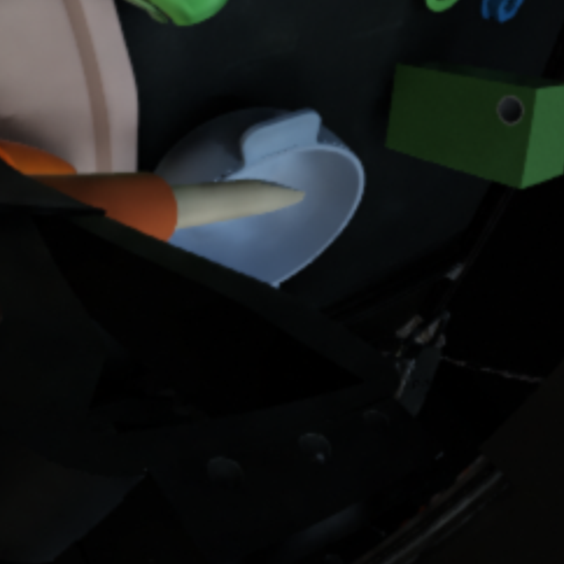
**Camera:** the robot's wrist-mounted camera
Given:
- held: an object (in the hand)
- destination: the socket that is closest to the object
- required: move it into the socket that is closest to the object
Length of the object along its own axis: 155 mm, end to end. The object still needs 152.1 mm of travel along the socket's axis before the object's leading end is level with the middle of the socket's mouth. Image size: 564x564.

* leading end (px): x=288, y=190
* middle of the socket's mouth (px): x=510, y=110
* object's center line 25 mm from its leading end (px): x=251, y=196
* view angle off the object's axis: 29°
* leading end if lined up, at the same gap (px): x=286, y=137
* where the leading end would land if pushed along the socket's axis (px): x=512, y=147
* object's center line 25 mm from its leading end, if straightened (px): x=230, y=198
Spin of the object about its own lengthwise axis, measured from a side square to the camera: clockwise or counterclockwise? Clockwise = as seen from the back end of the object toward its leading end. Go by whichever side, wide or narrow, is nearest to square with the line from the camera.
clockwise
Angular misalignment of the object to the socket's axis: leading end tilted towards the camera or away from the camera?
away
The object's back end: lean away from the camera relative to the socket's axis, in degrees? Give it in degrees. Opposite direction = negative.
-23
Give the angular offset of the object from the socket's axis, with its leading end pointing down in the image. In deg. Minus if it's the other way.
1
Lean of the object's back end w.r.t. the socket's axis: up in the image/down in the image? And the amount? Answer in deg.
1° up
